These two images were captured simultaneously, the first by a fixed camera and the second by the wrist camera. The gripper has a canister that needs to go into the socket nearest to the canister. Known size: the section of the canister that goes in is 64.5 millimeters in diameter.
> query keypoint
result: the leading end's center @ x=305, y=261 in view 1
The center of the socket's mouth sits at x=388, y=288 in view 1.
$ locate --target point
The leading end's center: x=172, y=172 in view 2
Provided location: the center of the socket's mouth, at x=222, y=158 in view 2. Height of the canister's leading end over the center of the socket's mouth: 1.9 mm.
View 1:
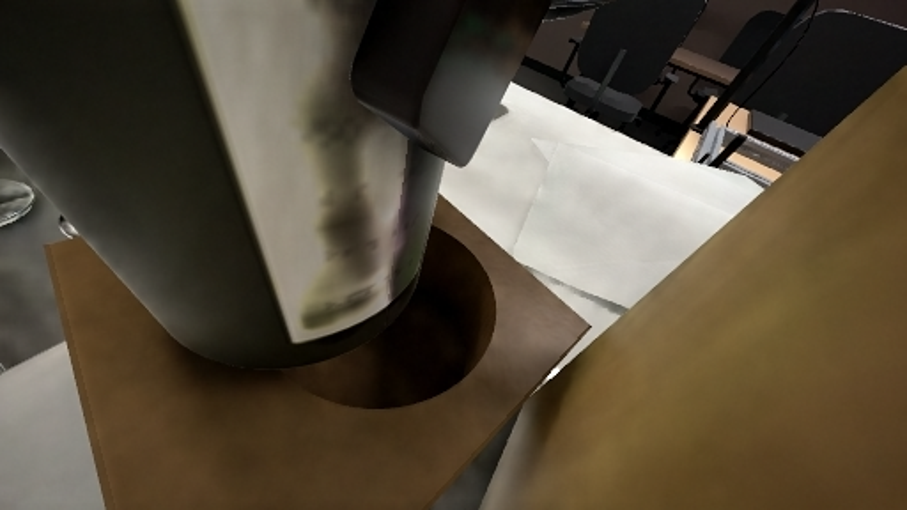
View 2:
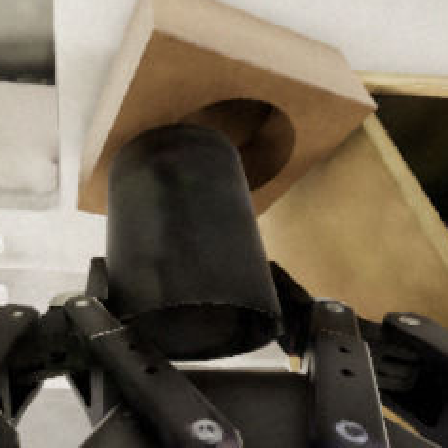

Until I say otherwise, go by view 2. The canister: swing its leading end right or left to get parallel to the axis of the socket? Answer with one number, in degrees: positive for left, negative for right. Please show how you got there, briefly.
Leading end at x=172, y=172
50 mm back along its center line: x=182, y=260
If it were straight, that would be at x=183, y=259
The difference has a component of 1.6 px left
At about 2.43 px/mm, that's 1.6 / 2.43 = 0.7 mm
Its tail end leans asin(0.7 / 50) = 1° that way, so its leading end points right
Answer: 1

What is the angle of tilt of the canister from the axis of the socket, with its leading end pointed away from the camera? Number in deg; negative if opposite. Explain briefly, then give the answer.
If it were straight, the canister would be seen about 46° from end-on
It's seen about 47° from end-on
Its tail end leans 47 - 46 = 1° away from the camera, so its leading end points towards the camera
Answer: -1

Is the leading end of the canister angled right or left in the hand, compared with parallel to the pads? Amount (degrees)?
0 degrees

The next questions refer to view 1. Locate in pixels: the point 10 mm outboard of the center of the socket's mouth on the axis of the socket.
x=391, y=266

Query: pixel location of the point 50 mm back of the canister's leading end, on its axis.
x=269, y=65

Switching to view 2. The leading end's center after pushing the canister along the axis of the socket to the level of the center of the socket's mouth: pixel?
x=172, y=170

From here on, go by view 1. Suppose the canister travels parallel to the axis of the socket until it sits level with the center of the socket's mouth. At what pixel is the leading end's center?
x=305, y=265
